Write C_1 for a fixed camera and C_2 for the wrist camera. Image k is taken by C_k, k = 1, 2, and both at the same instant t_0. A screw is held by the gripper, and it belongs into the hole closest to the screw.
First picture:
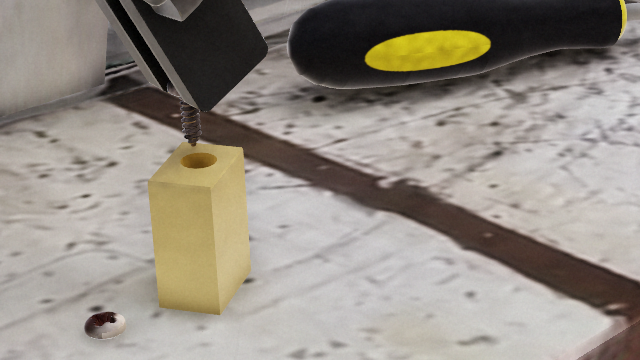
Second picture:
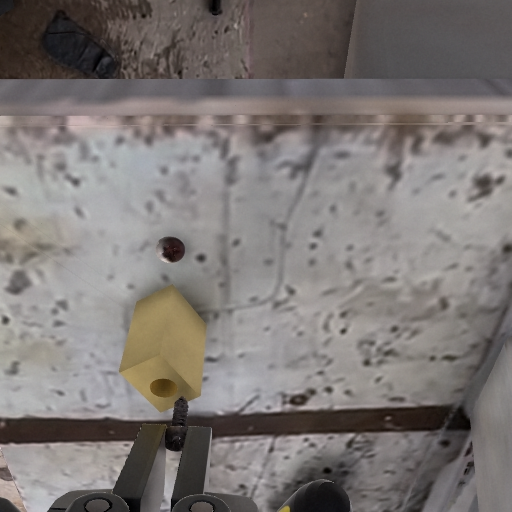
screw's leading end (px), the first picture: (193, 145)
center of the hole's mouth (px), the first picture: (198, 160)
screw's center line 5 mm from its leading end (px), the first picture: (191, 125)
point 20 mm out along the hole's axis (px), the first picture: (192, 78)
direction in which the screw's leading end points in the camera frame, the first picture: [0.04, 0.89, 0.45]
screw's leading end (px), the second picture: (182, 397)
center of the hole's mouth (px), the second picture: (163, 388)
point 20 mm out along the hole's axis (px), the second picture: (154, 445)
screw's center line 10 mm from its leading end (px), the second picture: (178, 424)
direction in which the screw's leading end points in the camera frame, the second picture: [-0.01, -0.56, 0.83]
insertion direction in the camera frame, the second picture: [-0.02, -0.57, 0.82]
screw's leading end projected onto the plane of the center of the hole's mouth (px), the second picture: (182, 394)
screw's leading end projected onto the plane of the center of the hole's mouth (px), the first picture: (194, 149)

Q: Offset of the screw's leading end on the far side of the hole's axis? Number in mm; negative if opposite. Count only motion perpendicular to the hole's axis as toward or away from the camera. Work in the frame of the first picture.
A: +6.0

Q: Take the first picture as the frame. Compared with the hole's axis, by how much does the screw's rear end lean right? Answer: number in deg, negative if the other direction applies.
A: -0.3

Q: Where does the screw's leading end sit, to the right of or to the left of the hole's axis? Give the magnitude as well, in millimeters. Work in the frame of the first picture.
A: 0.9 mm left

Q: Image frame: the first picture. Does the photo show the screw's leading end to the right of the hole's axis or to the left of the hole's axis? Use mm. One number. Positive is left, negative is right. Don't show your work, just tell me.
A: +0.9
